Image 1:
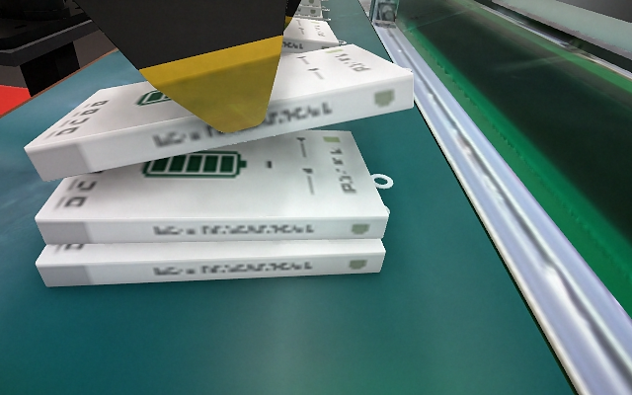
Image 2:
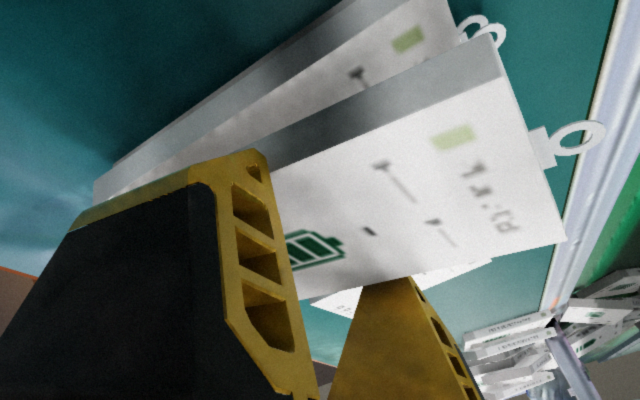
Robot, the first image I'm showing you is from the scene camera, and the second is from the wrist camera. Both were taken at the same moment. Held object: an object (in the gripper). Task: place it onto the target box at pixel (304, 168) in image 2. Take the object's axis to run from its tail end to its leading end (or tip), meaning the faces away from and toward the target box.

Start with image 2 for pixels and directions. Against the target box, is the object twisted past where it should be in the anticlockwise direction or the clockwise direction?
anticlockwise
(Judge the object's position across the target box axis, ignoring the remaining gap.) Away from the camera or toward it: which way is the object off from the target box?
toward
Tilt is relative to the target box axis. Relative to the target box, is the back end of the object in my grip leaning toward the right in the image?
No
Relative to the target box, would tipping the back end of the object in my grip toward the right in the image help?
Yes
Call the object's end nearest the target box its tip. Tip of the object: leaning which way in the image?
Right
